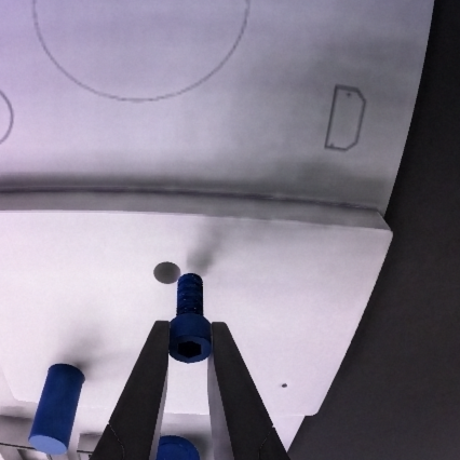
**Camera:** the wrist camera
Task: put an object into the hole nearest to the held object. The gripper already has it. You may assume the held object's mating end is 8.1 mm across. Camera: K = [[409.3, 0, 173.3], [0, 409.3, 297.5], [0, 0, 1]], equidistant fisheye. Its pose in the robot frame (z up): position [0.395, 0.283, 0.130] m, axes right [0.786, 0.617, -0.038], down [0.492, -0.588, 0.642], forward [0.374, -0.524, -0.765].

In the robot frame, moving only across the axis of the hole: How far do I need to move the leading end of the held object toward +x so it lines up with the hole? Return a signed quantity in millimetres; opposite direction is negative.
-6

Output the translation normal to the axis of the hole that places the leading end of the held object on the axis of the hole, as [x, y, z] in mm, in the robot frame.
[-5.7, -5.1, 0.0]

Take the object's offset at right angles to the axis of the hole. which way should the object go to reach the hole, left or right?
left

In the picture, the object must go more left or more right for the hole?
More left

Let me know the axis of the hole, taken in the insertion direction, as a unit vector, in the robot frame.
[0.00, 0.00, -1.00]

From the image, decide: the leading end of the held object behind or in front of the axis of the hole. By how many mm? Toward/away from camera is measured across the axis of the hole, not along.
In front, 1 mm

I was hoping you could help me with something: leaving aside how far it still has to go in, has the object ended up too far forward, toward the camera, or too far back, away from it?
forward

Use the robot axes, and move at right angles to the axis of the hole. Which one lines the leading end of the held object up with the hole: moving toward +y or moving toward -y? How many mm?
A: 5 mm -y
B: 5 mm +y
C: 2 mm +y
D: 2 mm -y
A

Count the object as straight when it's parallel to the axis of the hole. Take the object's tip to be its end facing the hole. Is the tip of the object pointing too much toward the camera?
Yes

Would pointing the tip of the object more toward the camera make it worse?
Yes

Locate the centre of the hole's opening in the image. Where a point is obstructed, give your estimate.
[167, 273]

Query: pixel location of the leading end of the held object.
[190, 281]

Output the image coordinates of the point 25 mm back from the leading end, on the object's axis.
[189, 340]

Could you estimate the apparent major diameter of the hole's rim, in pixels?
27 px

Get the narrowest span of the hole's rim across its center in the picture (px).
21 px

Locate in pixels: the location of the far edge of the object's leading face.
[189, 290]

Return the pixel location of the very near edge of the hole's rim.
[167, 262]

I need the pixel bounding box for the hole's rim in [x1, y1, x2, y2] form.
[153, 262, 180, 283]
